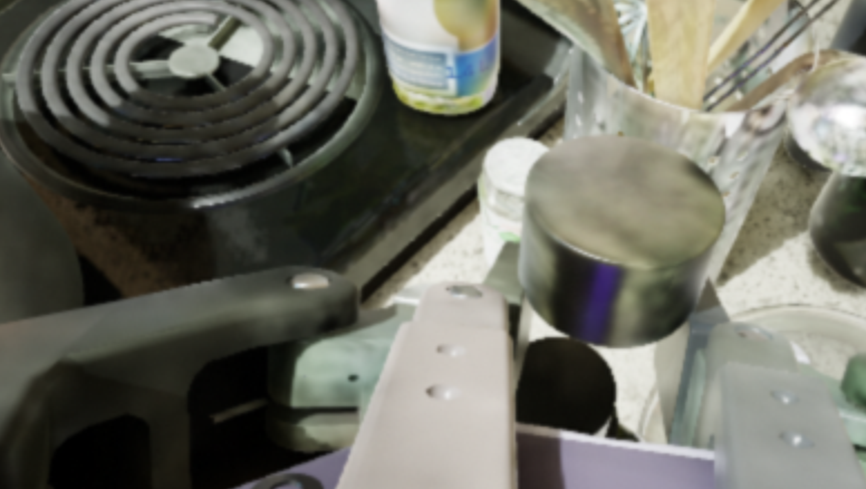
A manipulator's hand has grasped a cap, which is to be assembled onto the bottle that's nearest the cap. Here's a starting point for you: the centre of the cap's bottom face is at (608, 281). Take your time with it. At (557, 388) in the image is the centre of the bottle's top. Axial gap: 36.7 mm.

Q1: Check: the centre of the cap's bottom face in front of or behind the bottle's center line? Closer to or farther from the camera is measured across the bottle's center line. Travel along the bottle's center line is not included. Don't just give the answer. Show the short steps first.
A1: Leading end at (608, 281), bottle at (557, 388)
Gap along the axis ≈ 36.7 mm
Pushed straight on, it lands at (587, 373)
Its miss has a component of 19.6 px away from the viewer
Scale that way ≈ 4.42 px/mm
Offset = 19.6 / 4.42 = 4.4 mm
Final answer: Behind
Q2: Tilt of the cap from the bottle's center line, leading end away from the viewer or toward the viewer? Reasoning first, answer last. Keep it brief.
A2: Leading end at (608, 281)
10 mm back along its center line: (617, 237)
If it were straight, that would be at (616, 247)
The difference has a component of 10.5 px away from the viewer
At about 5.2 px/mm, that's 10.5 / 5.2 = 2.0 mm
Its rear end leans asin(2.0 / 10) = 12° that way, so its leading end points toward the viewer
Final answer: Toward
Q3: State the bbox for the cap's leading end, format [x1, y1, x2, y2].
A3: [518, 221, 696, 352]
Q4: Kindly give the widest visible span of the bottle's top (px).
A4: 120
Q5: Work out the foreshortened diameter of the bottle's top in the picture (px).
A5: 109
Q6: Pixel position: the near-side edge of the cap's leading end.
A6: (596, 350)
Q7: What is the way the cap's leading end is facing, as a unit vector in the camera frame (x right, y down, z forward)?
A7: [-0.15, 0.68, 0.72]
